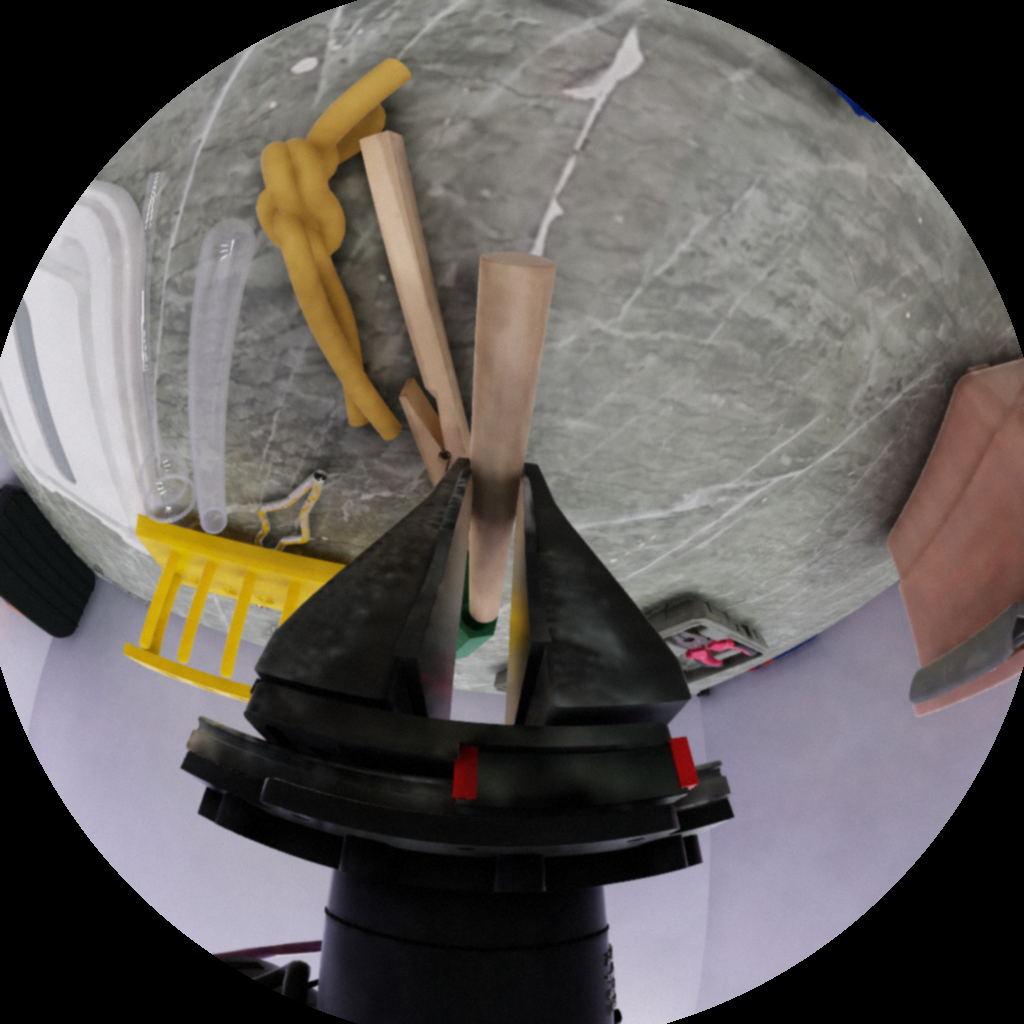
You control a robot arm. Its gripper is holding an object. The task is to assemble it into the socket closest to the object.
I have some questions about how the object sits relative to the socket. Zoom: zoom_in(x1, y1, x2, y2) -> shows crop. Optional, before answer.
zoom_in(430, 530, 580, 680)
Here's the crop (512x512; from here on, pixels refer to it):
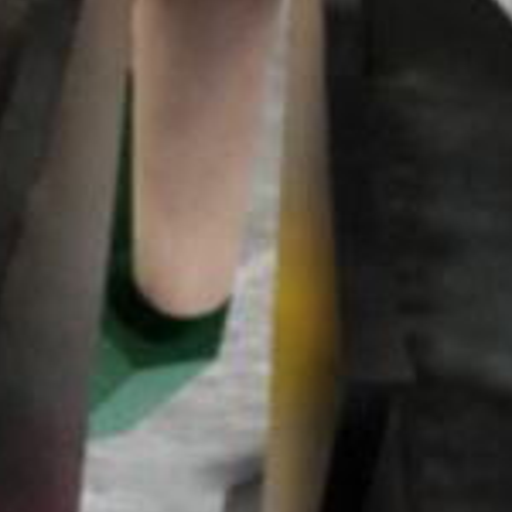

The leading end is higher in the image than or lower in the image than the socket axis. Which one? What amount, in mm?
higher, 2.0 mm

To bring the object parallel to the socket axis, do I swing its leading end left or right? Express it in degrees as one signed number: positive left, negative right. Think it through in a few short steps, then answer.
Leading end at x=185, y=269
50 mm back along its center line: x=201, y=78
If it were straight, that would be at x=343, y=99
The difference has a component of 136.3 px left
At about 8.63 px/mm, that's 136.3 / 8.63 = 15.8 mm
Its back end leans asin(15.8 / 50) = 18° that way, so its leading end points right
Answer: 18
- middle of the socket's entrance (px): x=158, y=293
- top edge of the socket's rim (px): x=160, y=245
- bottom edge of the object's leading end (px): x=183, y=317
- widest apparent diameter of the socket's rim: 107 px
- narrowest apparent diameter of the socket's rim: 92 px
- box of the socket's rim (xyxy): [106, 244, 208, 344]
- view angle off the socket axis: 29 degrees
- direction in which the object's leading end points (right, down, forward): [-0.10, 0.64, 0.77]
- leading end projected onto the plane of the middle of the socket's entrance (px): x=172, y=283
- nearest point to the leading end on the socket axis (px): x=170, y=280
